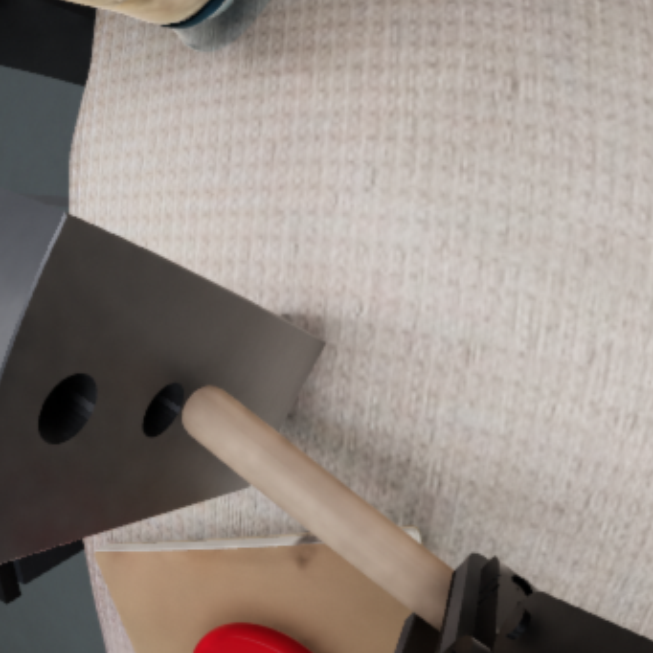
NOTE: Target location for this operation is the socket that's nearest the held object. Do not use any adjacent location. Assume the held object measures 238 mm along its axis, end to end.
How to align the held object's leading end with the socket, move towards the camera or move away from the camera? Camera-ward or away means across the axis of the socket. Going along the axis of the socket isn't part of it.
Towards

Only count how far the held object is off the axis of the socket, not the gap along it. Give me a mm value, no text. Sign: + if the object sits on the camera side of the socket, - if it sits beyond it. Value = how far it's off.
-6.0

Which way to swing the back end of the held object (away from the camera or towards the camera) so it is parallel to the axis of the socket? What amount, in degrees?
Towards, 5°
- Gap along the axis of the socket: 3.1 mm

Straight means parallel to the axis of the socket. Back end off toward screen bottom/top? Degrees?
Toward screen bottom, 5°

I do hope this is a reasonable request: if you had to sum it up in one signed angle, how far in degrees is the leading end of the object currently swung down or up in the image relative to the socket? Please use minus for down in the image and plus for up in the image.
+5°
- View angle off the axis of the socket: 61°
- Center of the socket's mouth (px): (163, 410)
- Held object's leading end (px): (193, 401)
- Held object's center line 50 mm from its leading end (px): (342, 514)
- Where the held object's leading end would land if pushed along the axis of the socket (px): (185, 396)
